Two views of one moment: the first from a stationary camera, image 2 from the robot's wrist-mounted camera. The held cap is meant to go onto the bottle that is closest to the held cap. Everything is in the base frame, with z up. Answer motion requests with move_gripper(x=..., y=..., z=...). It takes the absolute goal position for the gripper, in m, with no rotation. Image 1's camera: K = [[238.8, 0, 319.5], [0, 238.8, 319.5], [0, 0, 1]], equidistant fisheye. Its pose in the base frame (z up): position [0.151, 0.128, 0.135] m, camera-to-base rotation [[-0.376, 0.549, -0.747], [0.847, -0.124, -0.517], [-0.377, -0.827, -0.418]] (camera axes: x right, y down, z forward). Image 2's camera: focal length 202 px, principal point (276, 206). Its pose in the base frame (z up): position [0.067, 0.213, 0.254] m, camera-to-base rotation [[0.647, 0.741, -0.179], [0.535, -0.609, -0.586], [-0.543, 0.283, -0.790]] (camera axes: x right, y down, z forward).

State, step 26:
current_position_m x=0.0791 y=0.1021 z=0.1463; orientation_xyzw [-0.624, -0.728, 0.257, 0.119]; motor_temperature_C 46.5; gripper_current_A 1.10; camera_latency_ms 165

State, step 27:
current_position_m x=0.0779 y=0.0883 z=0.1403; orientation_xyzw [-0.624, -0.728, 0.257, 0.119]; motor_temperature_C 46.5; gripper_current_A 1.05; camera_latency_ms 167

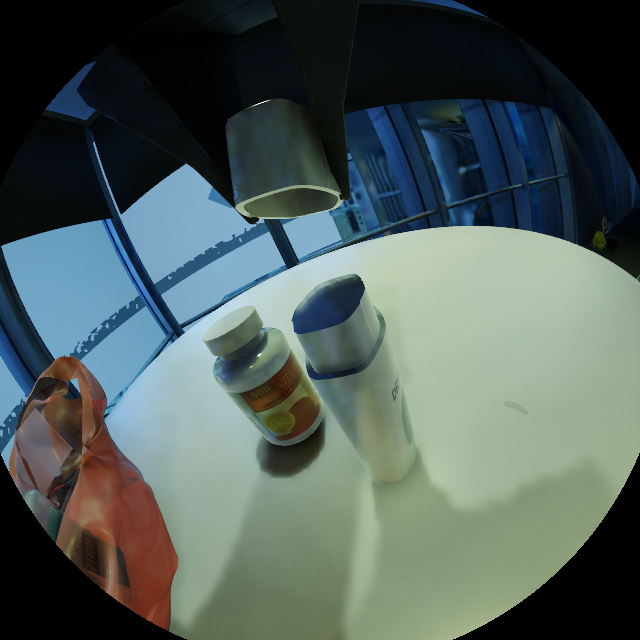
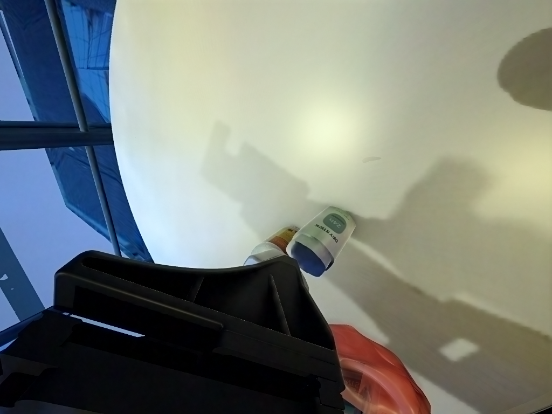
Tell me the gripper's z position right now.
0.1403
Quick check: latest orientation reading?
[-0.624, -0.728, 0.257, 0.119]
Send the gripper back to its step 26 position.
move_gripper(x=0.0791, y=0.1021, z=0.1463)
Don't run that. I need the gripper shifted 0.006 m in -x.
move_gripper(x=0.0719, y=0.0883, z=0.1403)
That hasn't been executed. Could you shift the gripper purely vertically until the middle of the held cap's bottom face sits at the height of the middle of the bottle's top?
move_gripper(x=0.0779, y=0.0883, z=0.1083)
